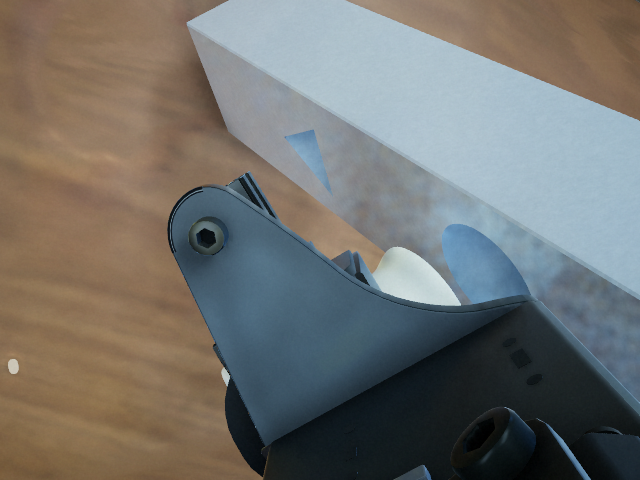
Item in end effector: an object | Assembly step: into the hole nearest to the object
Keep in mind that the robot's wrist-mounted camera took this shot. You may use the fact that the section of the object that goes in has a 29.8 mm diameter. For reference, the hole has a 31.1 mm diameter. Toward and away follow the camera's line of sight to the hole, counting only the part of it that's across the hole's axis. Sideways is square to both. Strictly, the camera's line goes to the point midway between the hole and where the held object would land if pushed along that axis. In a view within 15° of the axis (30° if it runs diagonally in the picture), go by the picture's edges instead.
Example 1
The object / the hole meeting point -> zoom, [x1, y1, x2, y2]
[320, 160, 540, 380]
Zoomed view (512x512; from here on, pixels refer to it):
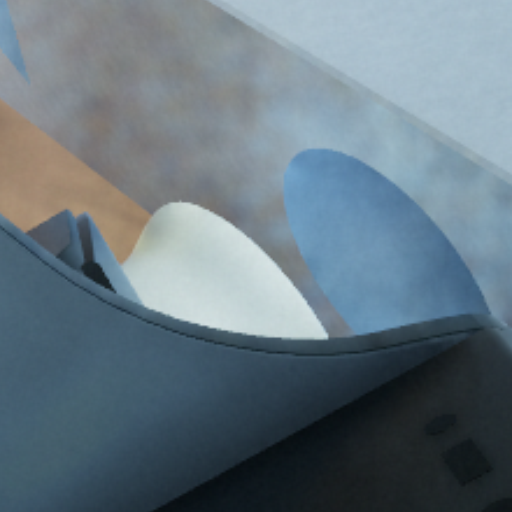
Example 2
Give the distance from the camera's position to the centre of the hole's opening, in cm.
17.8 cm
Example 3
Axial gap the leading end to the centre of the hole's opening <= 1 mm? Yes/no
no
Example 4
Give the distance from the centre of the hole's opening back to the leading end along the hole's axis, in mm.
14
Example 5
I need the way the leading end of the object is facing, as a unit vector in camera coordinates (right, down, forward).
[0.79, -0.54, 0.30]
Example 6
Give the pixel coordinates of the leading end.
[249, 322]
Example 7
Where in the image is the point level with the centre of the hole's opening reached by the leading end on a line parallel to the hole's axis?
[351, 247]
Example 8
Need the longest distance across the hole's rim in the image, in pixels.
306
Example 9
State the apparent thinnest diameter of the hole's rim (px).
131
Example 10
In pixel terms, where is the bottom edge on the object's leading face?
[341, 439]
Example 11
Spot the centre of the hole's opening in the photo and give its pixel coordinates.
[386, 275]
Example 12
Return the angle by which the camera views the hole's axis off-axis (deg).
64
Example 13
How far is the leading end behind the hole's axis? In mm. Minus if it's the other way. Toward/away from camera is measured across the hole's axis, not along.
2
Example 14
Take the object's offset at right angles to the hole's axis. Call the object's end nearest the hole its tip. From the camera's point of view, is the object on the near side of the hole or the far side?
The far side.
